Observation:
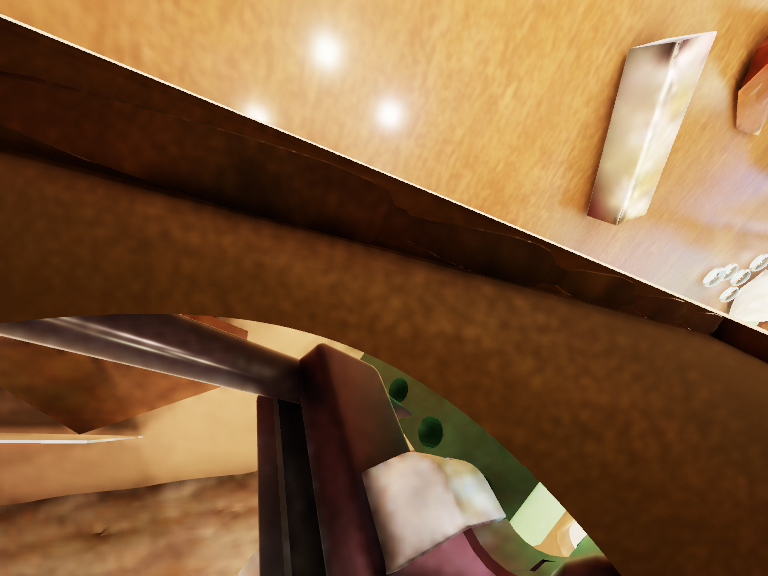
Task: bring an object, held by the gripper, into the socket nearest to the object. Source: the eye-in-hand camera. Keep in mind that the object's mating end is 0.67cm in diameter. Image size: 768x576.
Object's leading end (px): [409, 414]
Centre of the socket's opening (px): [430, 431]
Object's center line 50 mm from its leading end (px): [285, 377]
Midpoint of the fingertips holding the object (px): [321, 380]
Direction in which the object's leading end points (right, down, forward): [0.58, 0.46, 0.68]
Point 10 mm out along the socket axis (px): [411, 426]
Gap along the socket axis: 9 mm
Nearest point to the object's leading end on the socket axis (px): [413, 427]
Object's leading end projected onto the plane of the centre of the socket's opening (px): [425, 419]
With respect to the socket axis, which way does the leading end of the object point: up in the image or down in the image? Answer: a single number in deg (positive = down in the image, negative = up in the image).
0
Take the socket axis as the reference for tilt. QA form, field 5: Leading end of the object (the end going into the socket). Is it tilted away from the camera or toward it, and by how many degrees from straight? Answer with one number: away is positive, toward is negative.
7°
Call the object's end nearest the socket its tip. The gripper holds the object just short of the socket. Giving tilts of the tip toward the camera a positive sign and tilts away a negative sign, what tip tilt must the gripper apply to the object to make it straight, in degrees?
+7°
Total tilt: 7 degrees
